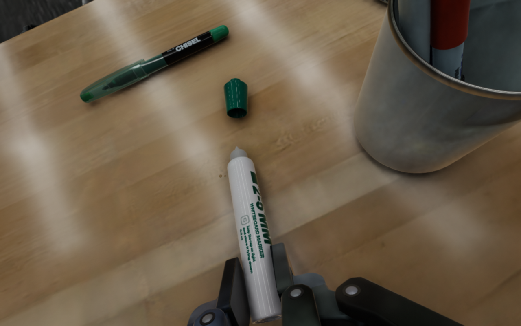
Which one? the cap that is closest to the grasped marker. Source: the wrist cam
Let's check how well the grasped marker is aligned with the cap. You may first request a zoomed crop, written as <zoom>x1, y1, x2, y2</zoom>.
<zoom>170, 100, 300, 230</zoom>
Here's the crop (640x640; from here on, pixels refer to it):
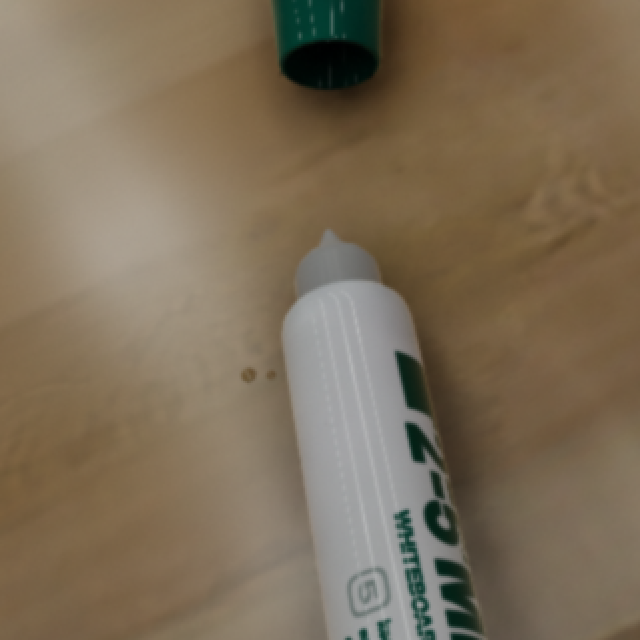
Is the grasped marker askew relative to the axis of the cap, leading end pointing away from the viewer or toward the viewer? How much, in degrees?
Away, 17 deg
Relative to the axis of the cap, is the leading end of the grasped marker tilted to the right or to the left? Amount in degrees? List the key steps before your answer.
Leading end at [328, 231]
50 mm back along its center line: [389, 547]
If it were straight, that would be at [347, 589]
The difference has a component of 43.9 px to the right
At about 8.1 px/mm, that's 43.9 / 8.1 = 5.4 mm
Its rear end leans asin(5.4 / 50) = 6° that way, so its leading end points to the left
So: Left, 6 deg
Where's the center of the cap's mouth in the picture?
[330, 65]
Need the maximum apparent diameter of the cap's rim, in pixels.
93 px
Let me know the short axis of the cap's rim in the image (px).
47 px
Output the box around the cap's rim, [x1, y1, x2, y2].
[283, 41, 376, 88]
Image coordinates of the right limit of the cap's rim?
[376, 63]
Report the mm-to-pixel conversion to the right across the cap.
6.8
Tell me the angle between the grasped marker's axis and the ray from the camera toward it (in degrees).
50 deg
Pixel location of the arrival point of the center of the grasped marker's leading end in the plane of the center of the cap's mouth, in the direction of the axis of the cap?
[319, 67]
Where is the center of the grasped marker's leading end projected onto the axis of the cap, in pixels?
[339, 229]
